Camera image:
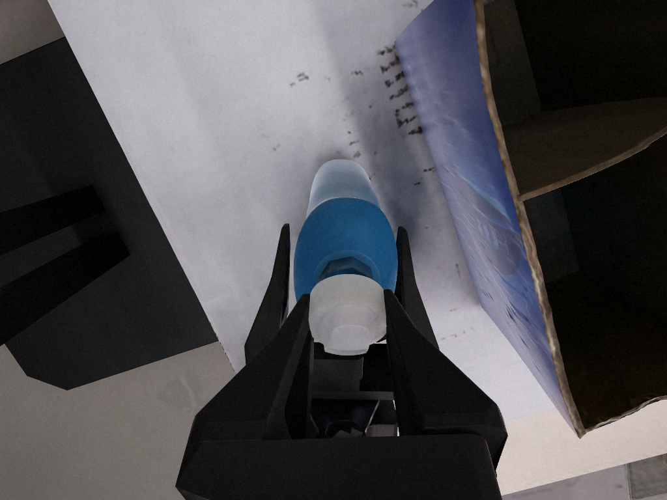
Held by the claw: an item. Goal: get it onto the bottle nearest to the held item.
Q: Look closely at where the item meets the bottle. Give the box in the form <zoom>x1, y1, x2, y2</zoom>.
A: <zoom>240, 220, 400, 380</zoom>
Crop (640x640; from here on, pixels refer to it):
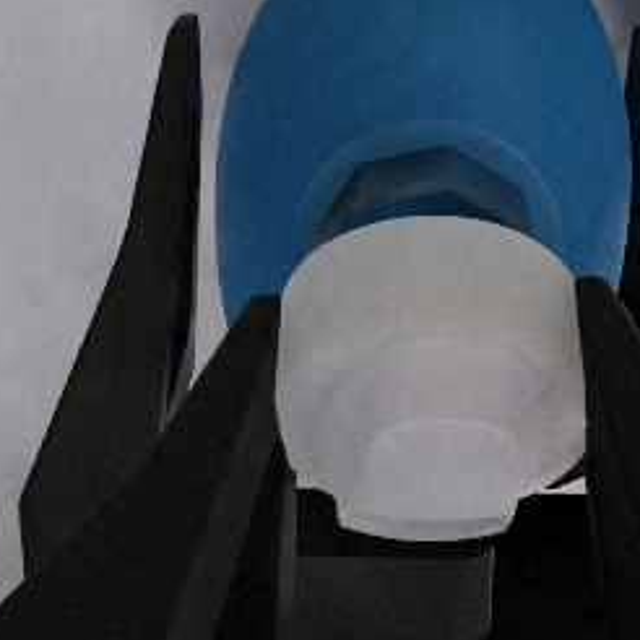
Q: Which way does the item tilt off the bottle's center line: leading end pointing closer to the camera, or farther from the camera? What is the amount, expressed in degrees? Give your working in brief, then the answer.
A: If it were straight, the item would be seen about 25° from end-on
It's seen about 52° from end-on
Its back end leans 52 - 25 = 27° farther from the camera, so its leading end points closer to the camera
=> closer, 27°
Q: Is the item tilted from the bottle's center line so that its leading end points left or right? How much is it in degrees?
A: right, 2°
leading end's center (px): (430, 315)
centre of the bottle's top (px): (429, 289)
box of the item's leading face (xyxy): [279, 215, 580, 403]
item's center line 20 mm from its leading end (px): (434, 480)
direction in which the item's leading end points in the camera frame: [0.01, -0.71, 0.70]
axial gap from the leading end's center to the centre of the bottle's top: 7.6 mm
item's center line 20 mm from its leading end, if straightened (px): (437, 407)
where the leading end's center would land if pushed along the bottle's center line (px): (428, 285)
